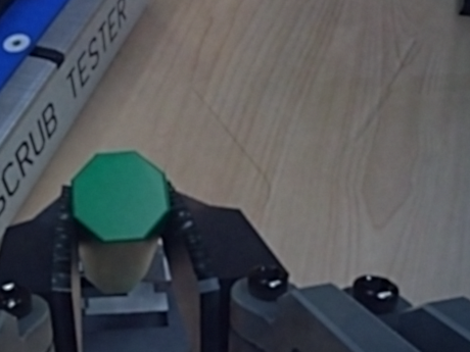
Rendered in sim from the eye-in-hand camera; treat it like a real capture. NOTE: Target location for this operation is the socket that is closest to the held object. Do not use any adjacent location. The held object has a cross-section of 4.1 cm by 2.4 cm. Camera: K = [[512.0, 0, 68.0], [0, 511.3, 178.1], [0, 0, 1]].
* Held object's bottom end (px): (114, 284)
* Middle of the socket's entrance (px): (115, 301)
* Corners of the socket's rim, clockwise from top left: (67, 277), (161, 271), (168, 326), (67, 332)
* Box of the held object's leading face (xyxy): [64, 252, 167, 317]
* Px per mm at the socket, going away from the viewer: 2.1
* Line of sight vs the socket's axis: 24°
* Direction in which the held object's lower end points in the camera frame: [0.07, 0.36, 0.93]
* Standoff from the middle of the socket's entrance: 17 mm
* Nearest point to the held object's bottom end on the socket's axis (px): (112, 283)
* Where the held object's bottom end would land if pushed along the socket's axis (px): (117, 301)
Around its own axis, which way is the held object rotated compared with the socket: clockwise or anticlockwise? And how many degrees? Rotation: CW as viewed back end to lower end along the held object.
Anticlockwise, 1°
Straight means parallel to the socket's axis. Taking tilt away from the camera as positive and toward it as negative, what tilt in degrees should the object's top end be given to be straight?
+17°
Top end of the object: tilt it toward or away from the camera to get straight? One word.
away
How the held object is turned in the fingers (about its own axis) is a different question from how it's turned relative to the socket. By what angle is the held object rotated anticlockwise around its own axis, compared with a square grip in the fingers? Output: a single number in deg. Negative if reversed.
-1
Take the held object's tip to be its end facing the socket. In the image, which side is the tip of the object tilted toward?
Left
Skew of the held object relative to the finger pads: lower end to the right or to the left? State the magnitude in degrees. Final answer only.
0°
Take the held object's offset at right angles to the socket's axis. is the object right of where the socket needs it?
yes
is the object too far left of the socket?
no
